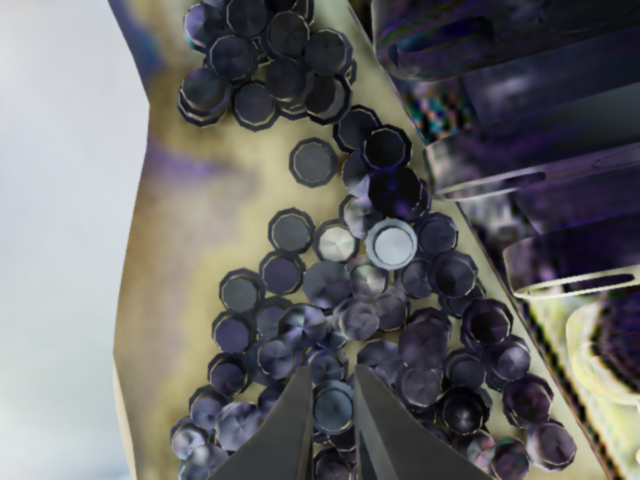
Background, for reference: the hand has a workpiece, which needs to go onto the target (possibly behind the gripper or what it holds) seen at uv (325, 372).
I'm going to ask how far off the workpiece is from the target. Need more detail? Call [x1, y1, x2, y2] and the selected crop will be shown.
[260, 300, 400, 440]
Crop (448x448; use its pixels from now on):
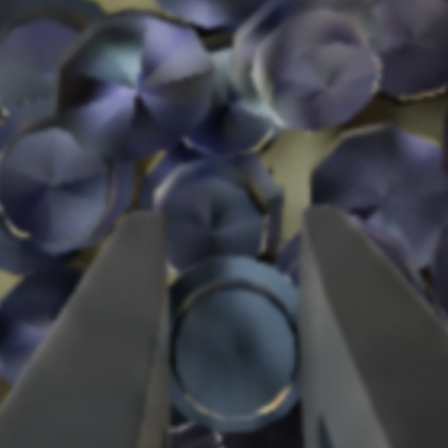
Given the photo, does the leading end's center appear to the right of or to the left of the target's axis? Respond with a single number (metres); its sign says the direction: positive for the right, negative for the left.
0.0016
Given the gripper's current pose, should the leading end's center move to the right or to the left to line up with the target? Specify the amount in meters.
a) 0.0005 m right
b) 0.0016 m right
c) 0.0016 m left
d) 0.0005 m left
c
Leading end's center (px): (232, 340)
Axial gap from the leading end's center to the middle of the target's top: 0.0078 m
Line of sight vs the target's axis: 23.5°
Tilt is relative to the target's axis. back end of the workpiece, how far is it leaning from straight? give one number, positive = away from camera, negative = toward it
-17.8°
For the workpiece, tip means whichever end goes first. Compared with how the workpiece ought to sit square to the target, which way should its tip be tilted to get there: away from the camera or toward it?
Toward it
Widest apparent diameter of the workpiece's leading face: 175 px
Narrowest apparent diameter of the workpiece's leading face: 164 px
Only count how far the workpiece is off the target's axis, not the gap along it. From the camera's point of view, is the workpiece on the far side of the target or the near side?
The far side
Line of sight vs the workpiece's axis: 9.7°
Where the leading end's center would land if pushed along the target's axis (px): (230, 295)
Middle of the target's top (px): (209, 231)
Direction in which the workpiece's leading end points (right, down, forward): [-0.01, 0.18, 0.98]
